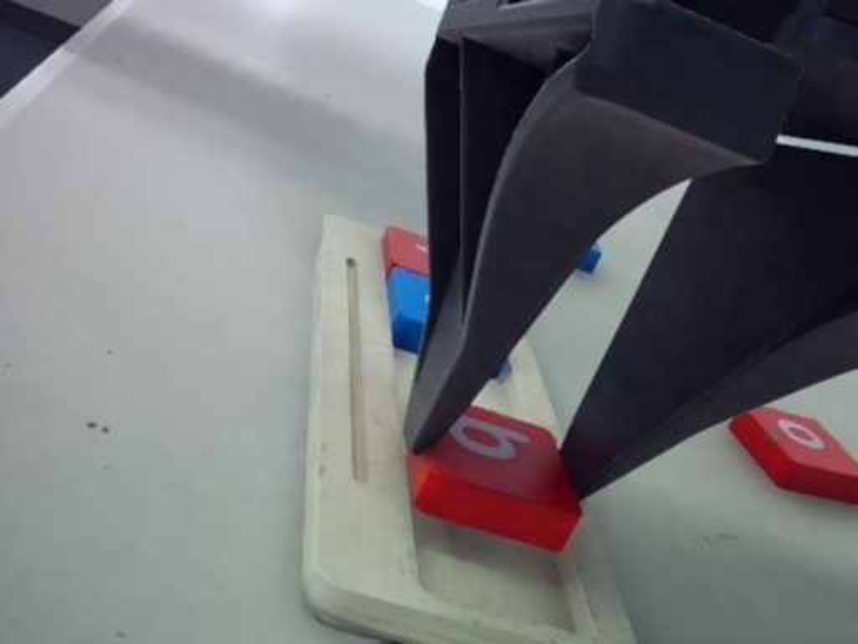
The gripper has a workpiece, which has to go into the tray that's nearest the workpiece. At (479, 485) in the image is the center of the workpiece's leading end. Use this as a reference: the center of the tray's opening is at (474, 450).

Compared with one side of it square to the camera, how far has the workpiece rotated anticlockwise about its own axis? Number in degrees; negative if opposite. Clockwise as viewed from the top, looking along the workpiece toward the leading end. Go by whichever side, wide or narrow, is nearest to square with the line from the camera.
22
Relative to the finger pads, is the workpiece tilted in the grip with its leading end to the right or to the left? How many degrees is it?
0°
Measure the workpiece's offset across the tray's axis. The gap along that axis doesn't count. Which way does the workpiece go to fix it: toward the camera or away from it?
Away from the camera, 16.6 mm.
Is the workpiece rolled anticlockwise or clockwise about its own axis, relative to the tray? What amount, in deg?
Anticlockwise, 1°
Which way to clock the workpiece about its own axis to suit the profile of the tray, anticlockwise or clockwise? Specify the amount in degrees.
Clockwise, 1°
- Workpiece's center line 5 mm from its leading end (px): (489, 466)
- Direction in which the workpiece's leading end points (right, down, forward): [-0.39, 0.84, 0.37]
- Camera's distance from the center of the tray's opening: 23.1 cm
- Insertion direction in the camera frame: [-0.38, 0.84, 0.38]
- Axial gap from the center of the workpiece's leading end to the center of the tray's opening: 2.1 mm
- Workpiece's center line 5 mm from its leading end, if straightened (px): (489, 466)
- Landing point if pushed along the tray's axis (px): (475, 494)
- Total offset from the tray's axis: 17.2 mm
